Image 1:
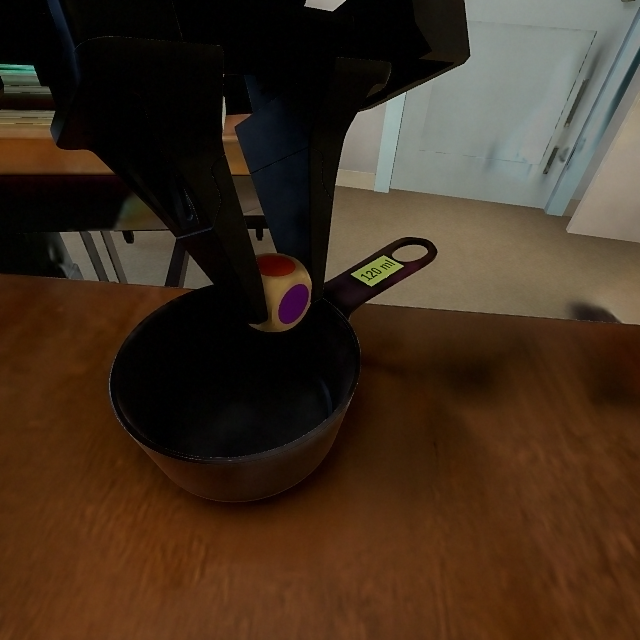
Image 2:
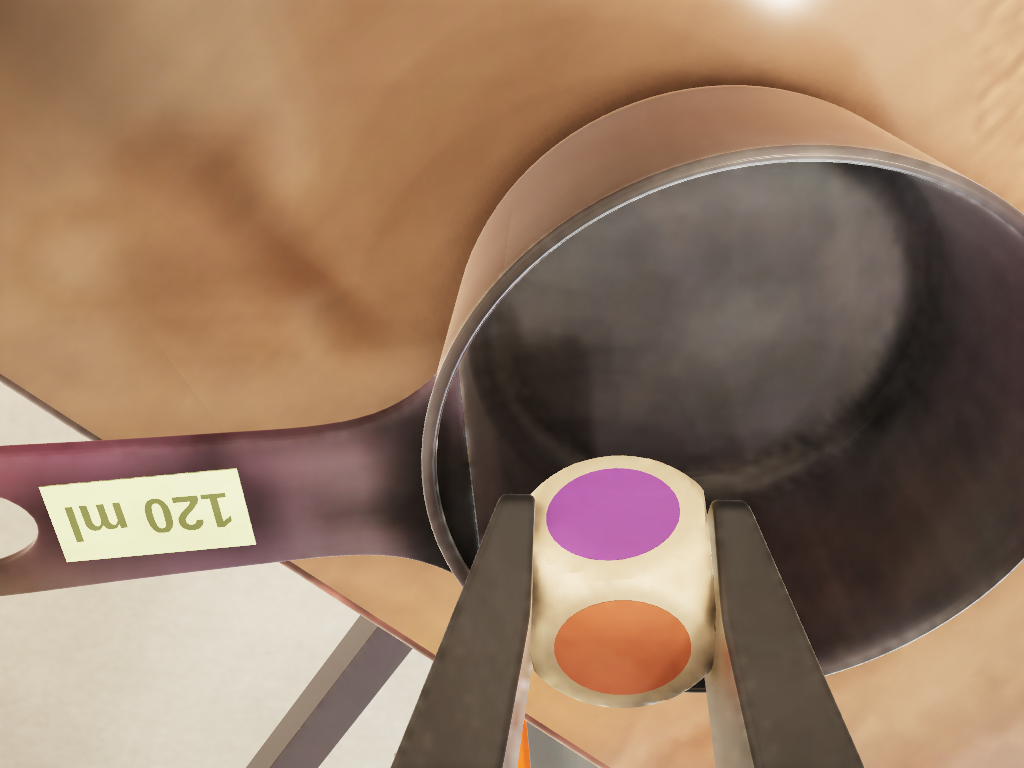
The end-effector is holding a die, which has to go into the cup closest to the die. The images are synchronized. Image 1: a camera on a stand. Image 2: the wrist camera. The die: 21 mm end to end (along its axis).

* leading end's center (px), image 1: [272, 316]
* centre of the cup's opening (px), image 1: [241, 350]
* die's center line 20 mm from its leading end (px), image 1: [273, 268]
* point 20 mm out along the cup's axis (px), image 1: [235, 306]
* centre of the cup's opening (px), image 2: [761, 463]
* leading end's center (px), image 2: [617, 518]
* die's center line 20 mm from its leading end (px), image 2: [622, 640]
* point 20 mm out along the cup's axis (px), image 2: [805, 571]
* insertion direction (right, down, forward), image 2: [-0.05, -0.53, 0.84]
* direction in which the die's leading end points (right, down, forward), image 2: [0.05, -0.58, 0.82]
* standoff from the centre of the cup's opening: 2 mm
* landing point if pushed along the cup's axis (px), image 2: [615, 509]
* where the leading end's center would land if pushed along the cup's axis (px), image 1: [272, 319]
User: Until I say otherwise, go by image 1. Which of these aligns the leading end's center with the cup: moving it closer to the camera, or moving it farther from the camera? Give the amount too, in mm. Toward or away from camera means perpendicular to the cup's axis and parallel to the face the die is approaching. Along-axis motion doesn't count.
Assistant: closer, 15 mm
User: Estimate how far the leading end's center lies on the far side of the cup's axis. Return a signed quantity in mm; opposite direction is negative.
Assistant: 15
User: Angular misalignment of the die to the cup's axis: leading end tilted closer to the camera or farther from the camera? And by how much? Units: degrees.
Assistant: closer, 6 deg
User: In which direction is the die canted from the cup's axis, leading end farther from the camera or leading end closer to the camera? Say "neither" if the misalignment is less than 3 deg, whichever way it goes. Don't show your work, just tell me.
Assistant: closer
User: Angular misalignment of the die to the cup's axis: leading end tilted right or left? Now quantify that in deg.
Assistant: left, 3 deg
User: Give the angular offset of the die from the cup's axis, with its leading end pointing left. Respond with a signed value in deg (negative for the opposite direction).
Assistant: 3
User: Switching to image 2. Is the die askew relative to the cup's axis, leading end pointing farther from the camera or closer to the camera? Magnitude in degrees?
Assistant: closer, 1 deg
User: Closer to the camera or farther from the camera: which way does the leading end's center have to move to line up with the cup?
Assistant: closer
